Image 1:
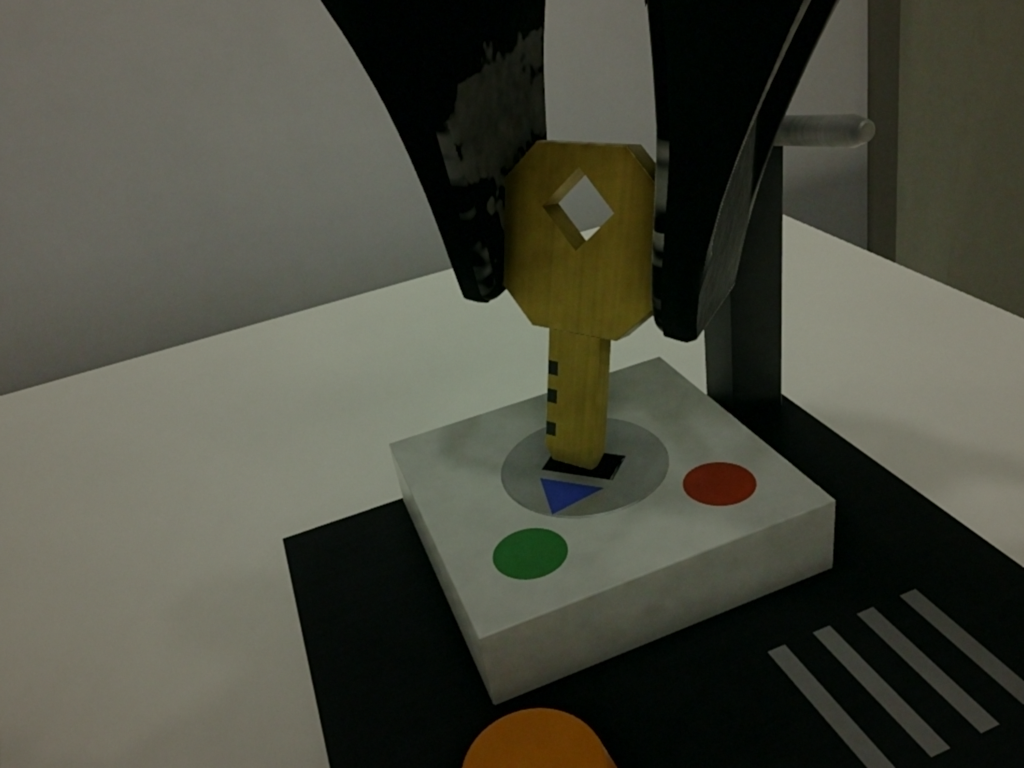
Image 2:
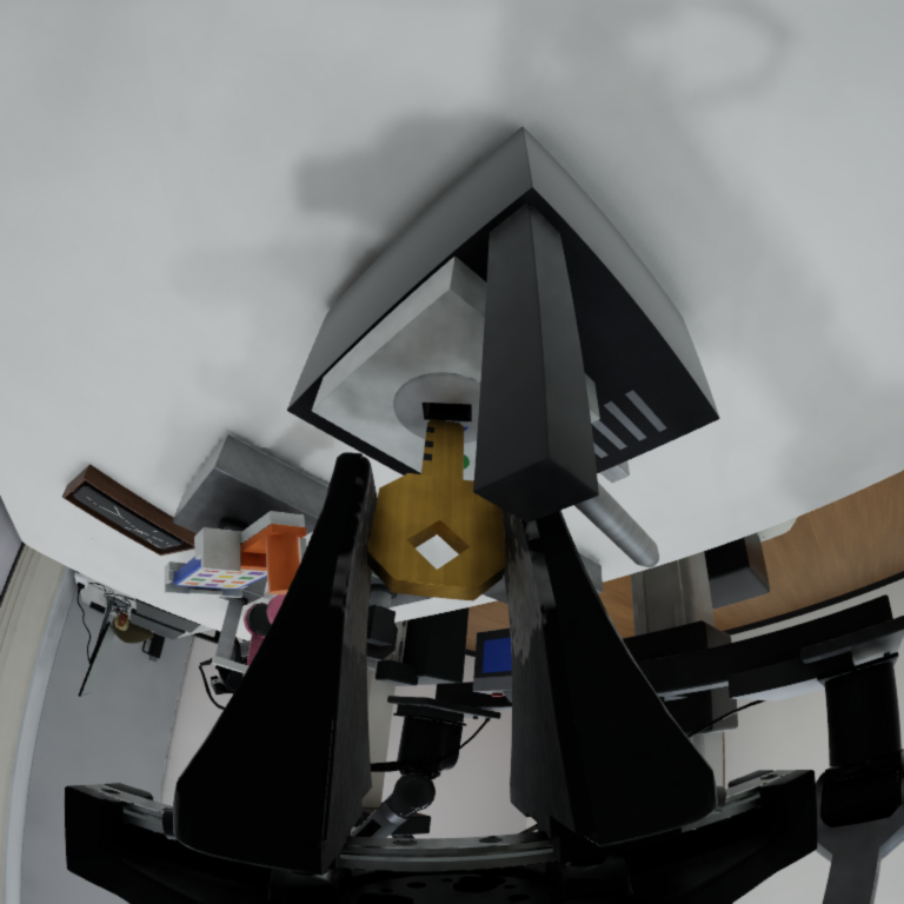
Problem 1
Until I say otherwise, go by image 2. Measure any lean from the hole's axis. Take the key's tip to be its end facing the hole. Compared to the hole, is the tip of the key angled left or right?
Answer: Left.

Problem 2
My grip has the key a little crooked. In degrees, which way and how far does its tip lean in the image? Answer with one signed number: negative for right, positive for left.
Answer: 2°

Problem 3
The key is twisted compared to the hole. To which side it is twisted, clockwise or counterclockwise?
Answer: Clockwise

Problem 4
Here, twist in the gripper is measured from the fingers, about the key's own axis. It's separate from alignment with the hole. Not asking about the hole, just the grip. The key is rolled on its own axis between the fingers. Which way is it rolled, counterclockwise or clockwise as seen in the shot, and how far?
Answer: Clockwise, 6°

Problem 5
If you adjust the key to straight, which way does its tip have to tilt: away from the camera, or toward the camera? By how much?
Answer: Toward the camera, 15 degrees

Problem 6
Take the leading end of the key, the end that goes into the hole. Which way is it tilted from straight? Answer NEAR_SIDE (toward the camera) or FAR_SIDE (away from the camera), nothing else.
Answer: FAR_SIDE

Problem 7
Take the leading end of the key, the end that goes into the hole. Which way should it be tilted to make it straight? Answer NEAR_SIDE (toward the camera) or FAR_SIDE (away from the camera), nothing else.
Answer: NEAR_SIDE

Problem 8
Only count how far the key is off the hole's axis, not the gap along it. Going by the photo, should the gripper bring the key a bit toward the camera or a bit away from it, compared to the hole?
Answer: A bit toward the camera, 2.8 mm.

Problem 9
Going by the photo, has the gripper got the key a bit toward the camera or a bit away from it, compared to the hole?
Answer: A bit away from the camera, 2.8 mm.

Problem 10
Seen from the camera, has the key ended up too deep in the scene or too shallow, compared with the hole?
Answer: Too deep
